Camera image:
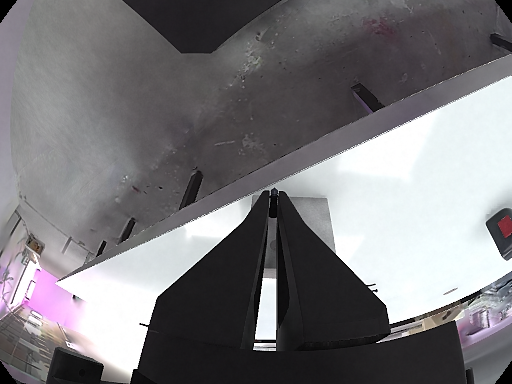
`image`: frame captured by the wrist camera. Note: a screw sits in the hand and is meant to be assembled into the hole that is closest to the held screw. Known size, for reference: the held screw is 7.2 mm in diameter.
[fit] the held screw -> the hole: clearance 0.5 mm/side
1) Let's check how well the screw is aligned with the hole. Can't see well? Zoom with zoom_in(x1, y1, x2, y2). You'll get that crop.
zoom_in(220, 170, 330, 280)
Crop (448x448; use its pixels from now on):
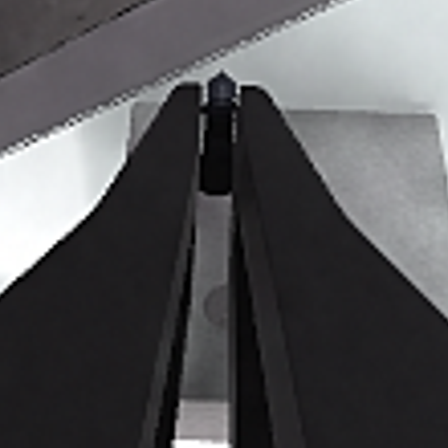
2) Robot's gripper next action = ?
Shift the screw 0.0035 m to the right and 0.0027 m toward the viewer. Then push it straight in.
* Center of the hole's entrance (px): (229, 306)
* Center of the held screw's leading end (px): (215, 173)
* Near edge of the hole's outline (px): (227, 330)
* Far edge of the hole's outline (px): (231, 284)
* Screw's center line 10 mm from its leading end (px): (219, 122)
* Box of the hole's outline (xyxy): [202, 284, 256, 330]
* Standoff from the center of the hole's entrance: 0.0291 m
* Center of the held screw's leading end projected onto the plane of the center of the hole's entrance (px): (207, 289)
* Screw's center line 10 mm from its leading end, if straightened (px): (218, 121)
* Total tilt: 1 degree
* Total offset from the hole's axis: 0.0045 m
